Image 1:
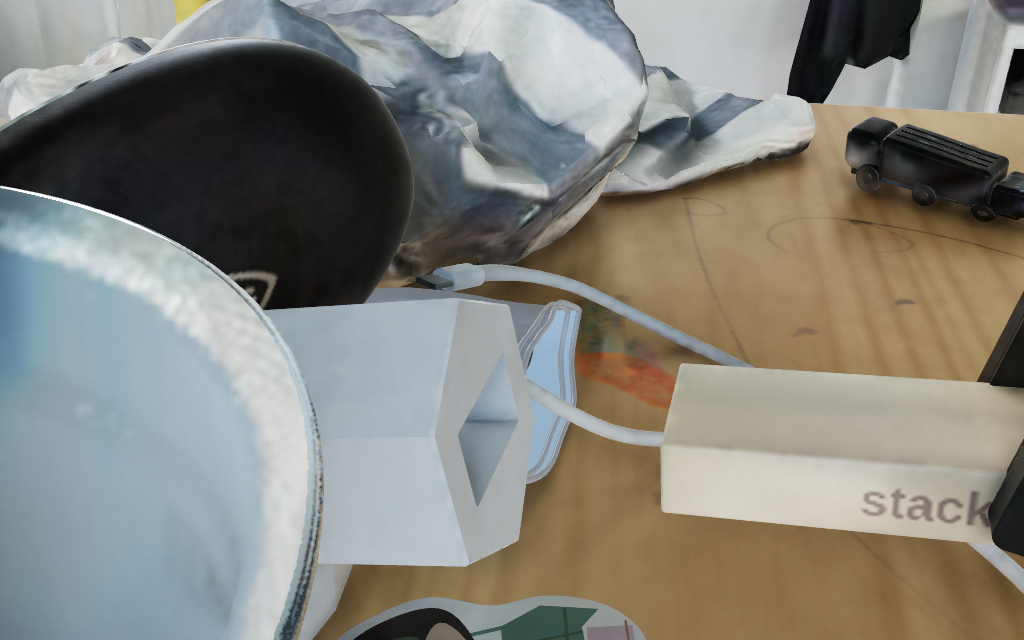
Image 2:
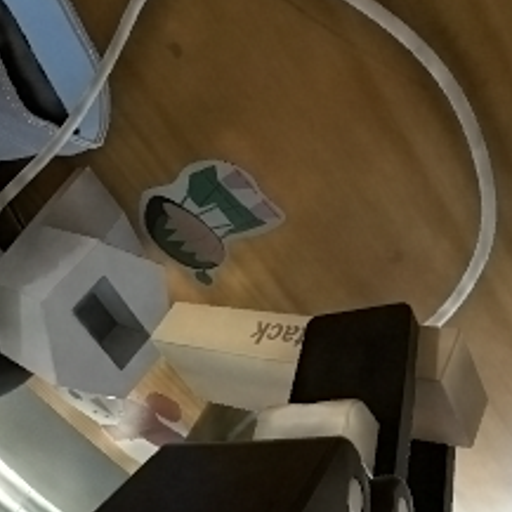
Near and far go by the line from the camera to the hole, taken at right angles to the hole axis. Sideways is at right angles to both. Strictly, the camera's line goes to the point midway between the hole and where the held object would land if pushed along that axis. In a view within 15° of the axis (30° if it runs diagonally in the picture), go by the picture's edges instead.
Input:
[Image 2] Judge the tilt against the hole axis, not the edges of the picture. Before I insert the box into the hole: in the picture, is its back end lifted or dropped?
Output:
Lifted

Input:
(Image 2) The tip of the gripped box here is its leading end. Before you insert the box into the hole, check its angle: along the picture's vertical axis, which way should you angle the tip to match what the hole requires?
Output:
Up

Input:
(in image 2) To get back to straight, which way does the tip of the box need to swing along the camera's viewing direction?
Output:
Away from the camera

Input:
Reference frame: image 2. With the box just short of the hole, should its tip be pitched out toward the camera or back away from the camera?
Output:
Back away from the camera

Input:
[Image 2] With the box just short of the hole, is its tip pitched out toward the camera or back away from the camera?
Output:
Out toward the camera

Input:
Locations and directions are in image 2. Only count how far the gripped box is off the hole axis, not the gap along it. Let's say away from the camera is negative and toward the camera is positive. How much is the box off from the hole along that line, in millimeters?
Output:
-2.0 mm
